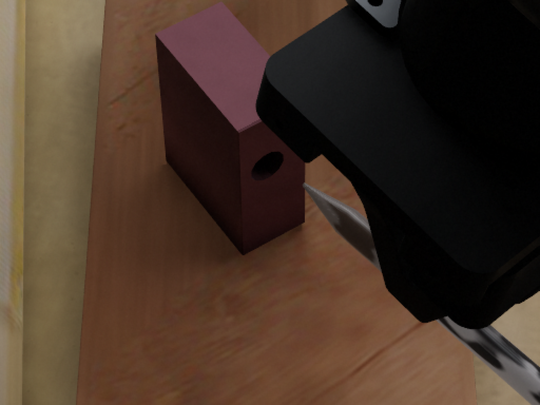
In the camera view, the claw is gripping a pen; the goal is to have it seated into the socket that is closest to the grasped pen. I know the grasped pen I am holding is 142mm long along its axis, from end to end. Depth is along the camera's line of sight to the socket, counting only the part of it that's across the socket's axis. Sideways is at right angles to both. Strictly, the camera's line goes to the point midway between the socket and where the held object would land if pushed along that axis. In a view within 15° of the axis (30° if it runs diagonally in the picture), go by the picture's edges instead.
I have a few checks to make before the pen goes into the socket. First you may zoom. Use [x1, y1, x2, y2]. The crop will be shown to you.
[170, 80, 380, 290]
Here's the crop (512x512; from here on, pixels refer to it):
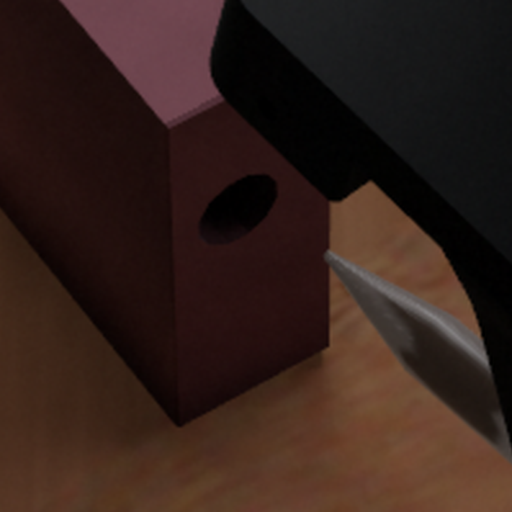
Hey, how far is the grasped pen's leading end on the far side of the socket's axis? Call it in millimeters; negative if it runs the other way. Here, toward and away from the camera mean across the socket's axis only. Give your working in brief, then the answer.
Leading end at (326, 253), socket at (238, 209)
Gap along the axis ≈ 15.1 mm
Pushed straight in, it lands at (249, 163)
Its miss has a component of 28.1 px closer to the camera
Scale that way ≈ 4.76 px/mm
Offset = 28.1 / 4.76 = 5.9 mm
Final answer: -5.9
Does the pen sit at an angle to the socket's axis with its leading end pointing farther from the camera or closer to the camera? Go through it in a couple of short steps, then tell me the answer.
If it were straight, the pen would be seen about 60° from end-on
It's seen about 68° from end-on
Its back end leans 68 - 60 = 8° farther from the camera, so its leading end points closer to the camera
Final answer: Closer
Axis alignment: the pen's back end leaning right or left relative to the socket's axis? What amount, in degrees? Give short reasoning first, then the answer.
Leading end at (326, 253)
20 mm back along its center line: (457, 367)
If it were straight, that would be at (432, 377)
The difference has a component of 25.9 px right
At about 9.41 px/mm, that's 25.9 / 9.41 = 2.8 mm
Its back end leans asin(2.8 / 20) = 8° that way, so its leading end points left
Final answer: 8° right
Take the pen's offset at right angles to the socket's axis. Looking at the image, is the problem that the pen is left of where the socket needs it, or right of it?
It's right of it.
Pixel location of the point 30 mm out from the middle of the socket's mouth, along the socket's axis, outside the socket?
(391, 391)
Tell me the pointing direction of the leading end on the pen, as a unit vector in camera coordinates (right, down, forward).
[-0.69, -0.61, 0.39]
